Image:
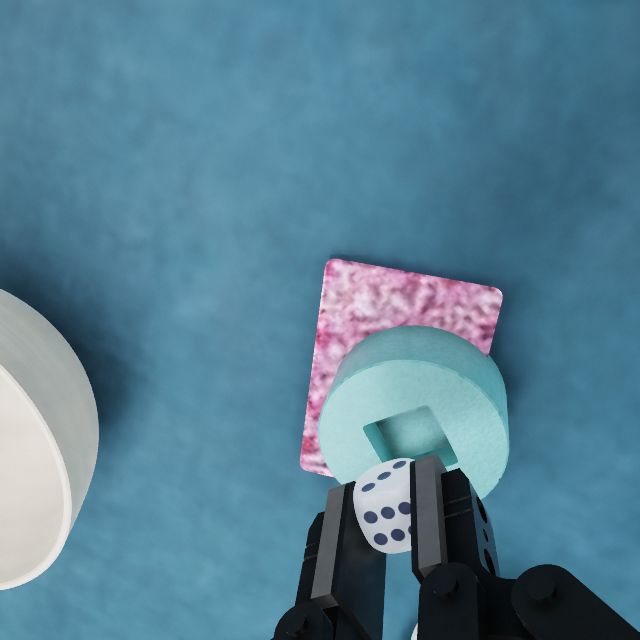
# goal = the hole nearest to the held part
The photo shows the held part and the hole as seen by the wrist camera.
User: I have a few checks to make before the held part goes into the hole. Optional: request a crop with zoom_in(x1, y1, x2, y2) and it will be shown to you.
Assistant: zoom_in(280, 360, 510, 590)
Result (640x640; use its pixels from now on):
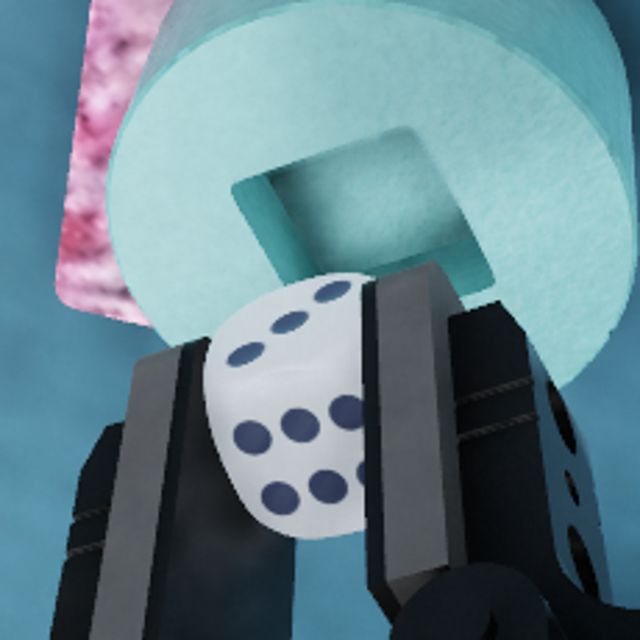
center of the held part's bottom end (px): (333, 353)
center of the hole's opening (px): (362, 235)
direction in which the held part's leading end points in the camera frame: [0.20, -0.28, 0.94]
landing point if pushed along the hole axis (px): (354, 232)
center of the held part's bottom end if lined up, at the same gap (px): (343, 355)

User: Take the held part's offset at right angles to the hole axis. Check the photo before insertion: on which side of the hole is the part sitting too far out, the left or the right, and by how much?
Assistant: The left, 0.9 mm

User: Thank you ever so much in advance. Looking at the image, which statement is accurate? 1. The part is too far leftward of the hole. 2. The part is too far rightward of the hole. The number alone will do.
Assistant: 1

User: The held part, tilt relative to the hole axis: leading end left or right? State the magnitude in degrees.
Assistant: 0 degrees

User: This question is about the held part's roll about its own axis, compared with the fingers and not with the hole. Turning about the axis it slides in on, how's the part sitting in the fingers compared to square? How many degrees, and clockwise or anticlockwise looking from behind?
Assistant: 2 degrees clockwise

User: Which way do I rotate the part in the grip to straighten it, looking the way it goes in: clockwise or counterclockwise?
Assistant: counterclockwise

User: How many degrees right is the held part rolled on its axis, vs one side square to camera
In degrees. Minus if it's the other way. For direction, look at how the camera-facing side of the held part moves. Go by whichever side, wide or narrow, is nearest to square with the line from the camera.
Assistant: -31

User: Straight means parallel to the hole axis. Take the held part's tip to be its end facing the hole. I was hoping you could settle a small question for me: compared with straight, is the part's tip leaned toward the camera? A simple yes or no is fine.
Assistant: No
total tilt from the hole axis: 9 degrees
